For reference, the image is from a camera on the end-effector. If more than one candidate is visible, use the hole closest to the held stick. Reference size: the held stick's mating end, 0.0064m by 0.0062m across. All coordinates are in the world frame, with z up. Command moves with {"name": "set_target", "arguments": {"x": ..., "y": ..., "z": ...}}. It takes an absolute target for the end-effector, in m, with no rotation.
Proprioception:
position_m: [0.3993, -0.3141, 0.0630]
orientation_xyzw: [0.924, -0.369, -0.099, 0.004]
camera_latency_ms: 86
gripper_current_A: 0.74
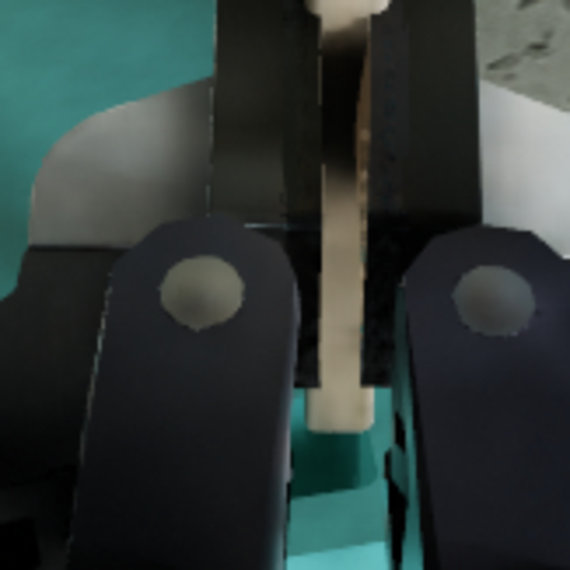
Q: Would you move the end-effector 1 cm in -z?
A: {"name": "set_target", "arguments": {"x": 0.3993, "y": -0.3141, "z": 0.0530}}
